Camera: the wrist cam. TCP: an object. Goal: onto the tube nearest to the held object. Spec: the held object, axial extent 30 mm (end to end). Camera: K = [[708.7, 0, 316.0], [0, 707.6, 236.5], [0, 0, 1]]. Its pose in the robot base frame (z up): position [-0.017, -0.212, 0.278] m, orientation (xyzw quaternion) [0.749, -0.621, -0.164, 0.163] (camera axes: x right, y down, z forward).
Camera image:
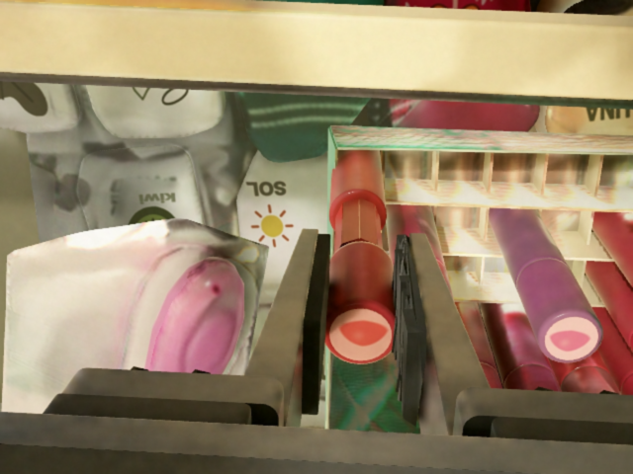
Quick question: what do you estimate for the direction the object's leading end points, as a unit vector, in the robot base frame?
[-0.01, -0.02, -1.00]

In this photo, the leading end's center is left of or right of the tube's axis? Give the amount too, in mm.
Right, 0.5 mm

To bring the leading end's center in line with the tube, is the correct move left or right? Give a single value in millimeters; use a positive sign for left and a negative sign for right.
+0.5

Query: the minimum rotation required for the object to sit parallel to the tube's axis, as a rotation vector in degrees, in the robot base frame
[1, 0, 0]

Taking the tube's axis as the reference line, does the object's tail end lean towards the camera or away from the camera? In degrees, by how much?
Towards, 1°

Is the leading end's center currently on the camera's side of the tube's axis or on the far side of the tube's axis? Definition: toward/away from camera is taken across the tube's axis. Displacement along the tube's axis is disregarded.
Far side

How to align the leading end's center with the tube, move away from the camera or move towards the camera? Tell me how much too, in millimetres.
Towards, 2.2 mm

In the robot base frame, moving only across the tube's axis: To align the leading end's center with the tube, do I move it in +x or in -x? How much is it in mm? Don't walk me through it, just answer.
+x, 2.1 mm

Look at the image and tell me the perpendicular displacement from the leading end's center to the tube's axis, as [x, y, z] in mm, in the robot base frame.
[2.1, 1.0, 0.0]
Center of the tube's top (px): (358,260)
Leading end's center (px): (360,269)
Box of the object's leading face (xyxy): [328, 240, 393, 297]
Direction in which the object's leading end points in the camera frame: [0.06, -0.44, 0.90]
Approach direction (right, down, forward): [0.04, -0.45, 0.89]
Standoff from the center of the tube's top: 1.2 mm
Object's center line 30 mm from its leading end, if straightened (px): (362,335)
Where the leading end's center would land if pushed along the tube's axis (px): (360,267)
